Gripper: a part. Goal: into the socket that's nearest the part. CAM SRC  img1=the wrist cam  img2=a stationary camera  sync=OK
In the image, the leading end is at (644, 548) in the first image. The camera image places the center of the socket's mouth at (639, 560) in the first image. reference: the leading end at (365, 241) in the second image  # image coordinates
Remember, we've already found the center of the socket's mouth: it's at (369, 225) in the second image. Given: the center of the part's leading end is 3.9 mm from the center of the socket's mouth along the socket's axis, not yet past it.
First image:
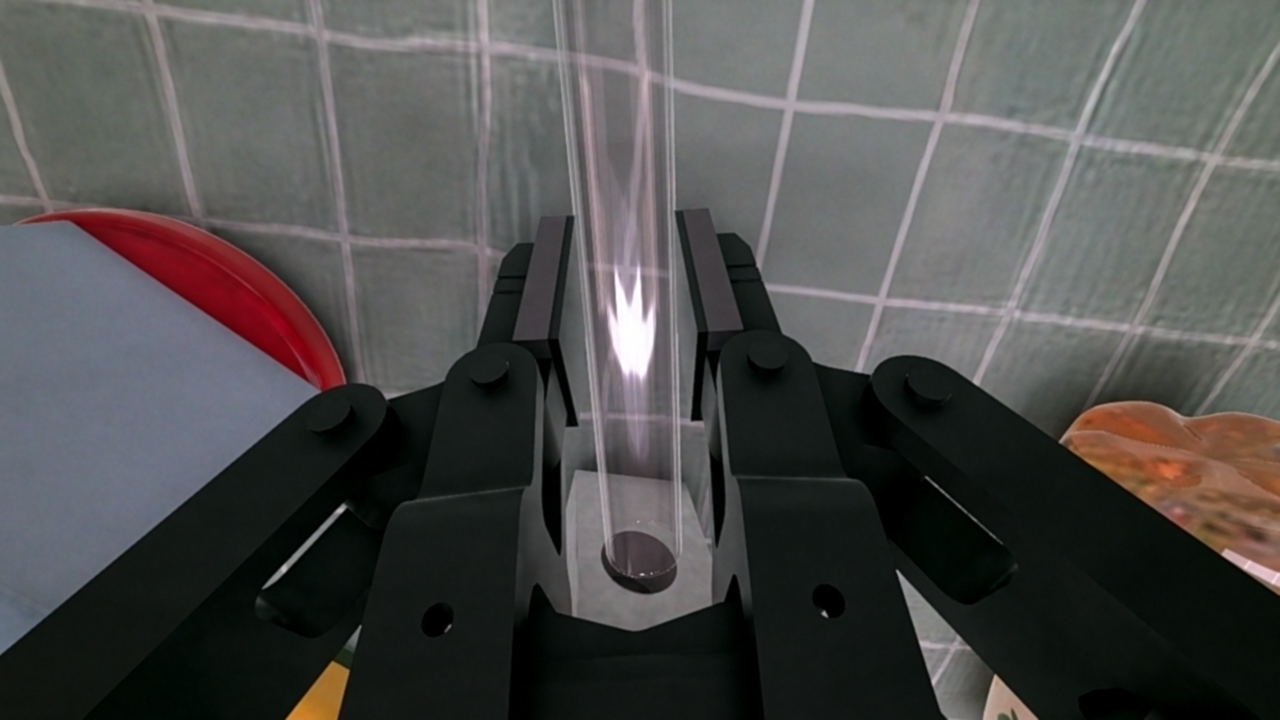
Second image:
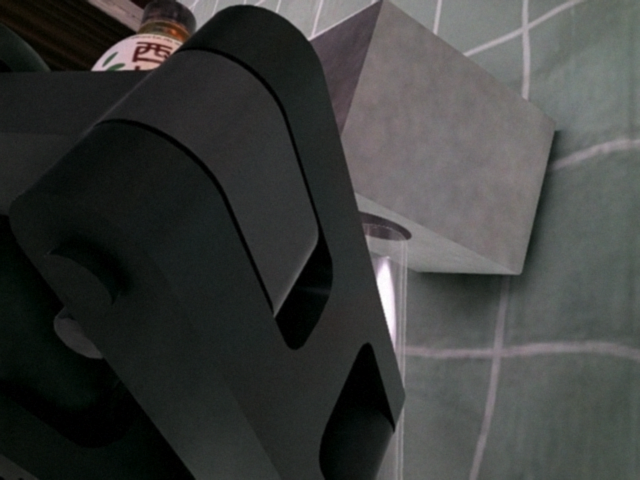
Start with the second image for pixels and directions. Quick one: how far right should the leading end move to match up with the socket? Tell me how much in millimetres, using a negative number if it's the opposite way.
0

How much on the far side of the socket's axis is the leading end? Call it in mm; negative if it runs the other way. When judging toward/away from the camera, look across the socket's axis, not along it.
1

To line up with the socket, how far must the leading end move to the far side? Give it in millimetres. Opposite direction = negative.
-1

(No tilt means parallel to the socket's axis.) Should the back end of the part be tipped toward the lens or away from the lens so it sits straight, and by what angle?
Away from the lens, 12°

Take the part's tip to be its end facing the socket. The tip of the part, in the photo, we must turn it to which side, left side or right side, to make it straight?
right
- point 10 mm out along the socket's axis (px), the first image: (648, 531)
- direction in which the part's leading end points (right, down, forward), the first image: [0.05, 0.93, 0.37]
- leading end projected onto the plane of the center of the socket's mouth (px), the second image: (369, 226)
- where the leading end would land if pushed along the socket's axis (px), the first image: (640, 559)
